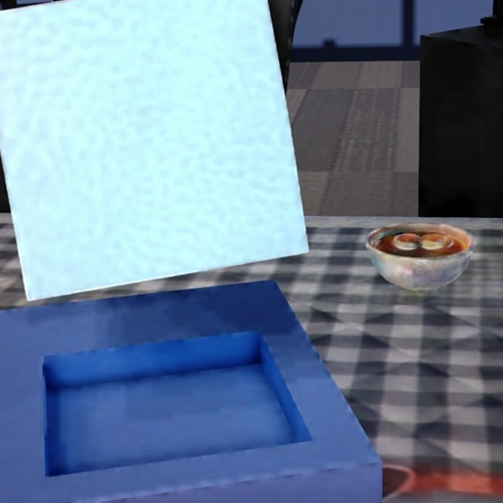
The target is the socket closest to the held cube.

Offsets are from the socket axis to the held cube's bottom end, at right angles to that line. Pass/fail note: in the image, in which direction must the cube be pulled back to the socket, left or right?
Left
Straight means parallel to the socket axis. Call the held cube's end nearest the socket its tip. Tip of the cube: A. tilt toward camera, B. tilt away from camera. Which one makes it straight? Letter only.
B
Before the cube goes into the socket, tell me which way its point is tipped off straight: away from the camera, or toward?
Toward
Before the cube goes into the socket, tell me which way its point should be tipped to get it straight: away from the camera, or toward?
Away
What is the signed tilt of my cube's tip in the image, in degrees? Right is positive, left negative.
6°
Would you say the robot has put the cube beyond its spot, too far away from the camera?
No
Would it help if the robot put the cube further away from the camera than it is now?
Yes
